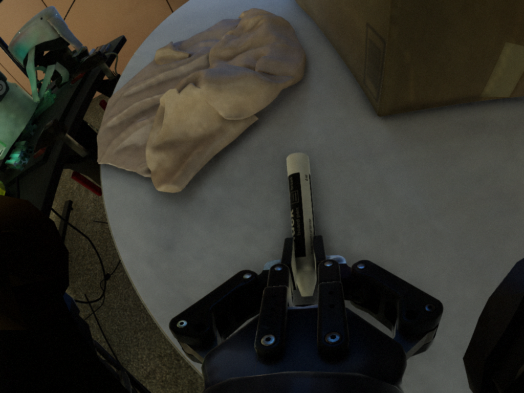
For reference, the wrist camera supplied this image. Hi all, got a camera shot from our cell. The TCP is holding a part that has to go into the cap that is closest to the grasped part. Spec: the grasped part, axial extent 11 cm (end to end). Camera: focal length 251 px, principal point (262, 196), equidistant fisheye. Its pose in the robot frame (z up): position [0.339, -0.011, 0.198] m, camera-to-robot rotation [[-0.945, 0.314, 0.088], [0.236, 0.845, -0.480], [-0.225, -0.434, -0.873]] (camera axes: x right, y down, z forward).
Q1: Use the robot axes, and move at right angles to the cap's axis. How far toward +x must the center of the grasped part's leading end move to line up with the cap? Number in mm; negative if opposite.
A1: 2
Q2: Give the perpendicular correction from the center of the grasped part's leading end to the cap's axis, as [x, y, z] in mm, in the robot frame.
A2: [1.9, -0.5, -1.9]
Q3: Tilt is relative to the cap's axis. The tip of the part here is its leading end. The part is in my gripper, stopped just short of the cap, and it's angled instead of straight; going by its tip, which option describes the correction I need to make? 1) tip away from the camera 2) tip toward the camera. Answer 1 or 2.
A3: 2
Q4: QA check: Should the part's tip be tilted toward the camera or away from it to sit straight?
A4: The tip should be tilted 8° toward the camera.
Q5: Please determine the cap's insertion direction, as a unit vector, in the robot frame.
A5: [0.24, 0.97, 0.00]
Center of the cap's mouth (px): (304, 305)
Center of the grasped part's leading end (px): (307, 295)
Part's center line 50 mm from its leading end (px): (303, 229)
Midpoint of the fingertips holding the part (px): (304, 247)
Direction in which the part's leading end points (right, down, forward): [0.03, 0.95, -0.32]
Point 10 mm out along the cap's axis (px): (304, 292)
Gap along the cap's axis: 7 mm
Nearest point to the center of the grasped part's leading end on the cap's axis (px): (304, 296)
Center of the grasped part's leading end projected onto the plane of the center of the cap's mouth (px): (307, 305)
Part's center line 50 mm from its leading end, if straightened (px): (303, 231)
